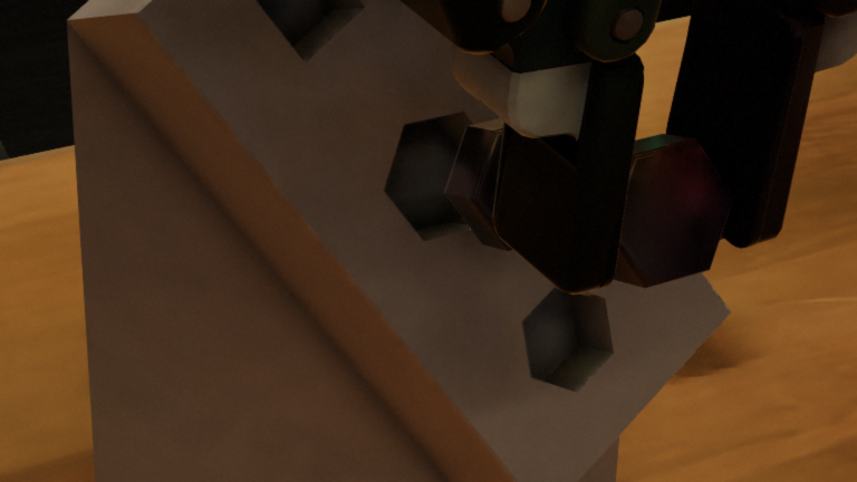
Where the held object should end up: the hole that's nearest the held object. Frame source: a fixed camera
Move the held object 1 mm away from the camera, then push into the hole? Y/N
No. That move goes the wrong way. Swing the held object's tail end 4° up in the image and 2° toward the camera, pivoting on its leading end. Move the held object 1 mm toward the camera. Then slide it straight in.
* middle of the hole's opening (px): [443, 176]
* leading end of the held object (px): [499, 177]
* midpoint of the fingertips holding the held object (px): [635, 232]
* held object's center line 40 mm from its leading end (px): [641, 207]
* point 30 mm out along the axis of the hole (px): [533, 182]
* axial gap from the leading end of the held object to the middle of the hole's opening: 18 mm
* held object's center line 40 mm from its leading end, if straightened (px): [634, 186]
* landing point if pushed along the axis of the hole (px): [447, 173]
